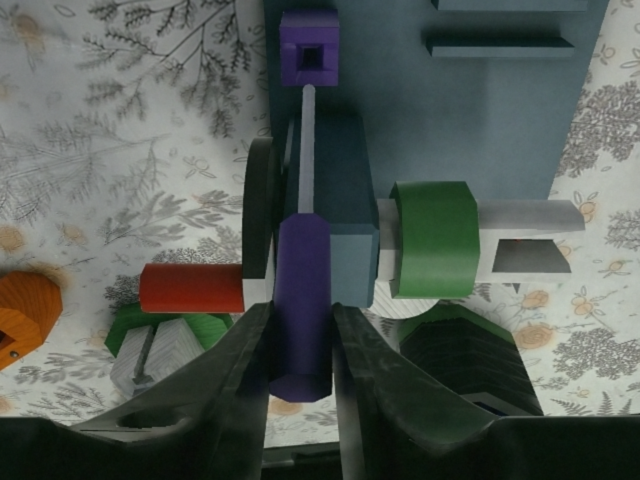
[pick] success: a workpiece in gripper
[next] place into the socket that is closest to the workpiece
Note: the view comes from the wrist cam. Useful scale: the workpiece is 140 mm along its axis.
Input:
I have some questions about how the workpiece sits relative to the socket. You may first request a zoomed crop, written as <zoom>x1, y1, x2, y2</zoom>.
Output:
<zoom>260, 20, 370, 130</zoom>
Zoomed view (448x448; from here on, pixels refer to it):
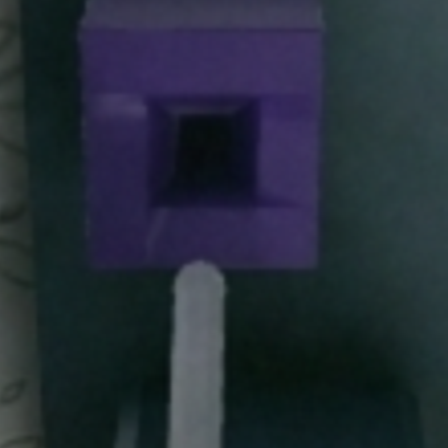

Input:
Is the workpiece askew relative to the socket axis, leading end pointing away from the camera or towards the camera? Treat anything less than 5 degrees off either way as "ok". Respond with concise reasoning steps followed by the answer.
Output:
If it were straight, the workpiece would be seen about 20° from end-on
It's seen about 31° from end-on
Its back end leans 31 - 20 = 11° away from the camera, so its leading end points towards the camera
Answer: towards

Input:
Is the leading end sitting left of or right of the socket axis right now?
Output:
right

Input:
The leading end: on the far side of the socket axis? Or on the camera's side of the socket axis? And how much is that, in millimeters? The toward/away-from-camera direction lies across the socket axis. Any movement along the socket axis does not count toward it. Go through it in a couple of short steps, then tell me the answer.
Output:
Leading end at (199, 274), socket at (202, 152)
Gap along the axis ≈ 14.4 mm
Pushed straight in, it lands at (202, 229)
Its miss has a component of 76.9 px away from the camera
Scale that way ≈ 9.05 px/mm
Offset = 76.9 / 9.05 = 8.5 mm
Answer: 8.5 mm to the far side

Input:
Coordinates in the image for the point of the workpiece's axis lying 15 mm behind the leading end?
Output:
(197, 354)

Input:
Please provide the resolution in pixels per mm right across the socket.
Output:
9.1

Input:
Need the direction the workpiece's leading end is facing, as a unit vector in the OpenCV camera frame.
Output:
[0.00, -0.74, 0.67]

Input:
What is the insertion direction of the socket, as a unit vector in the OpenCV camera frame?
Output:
[0.01, -0.59, 0.81]
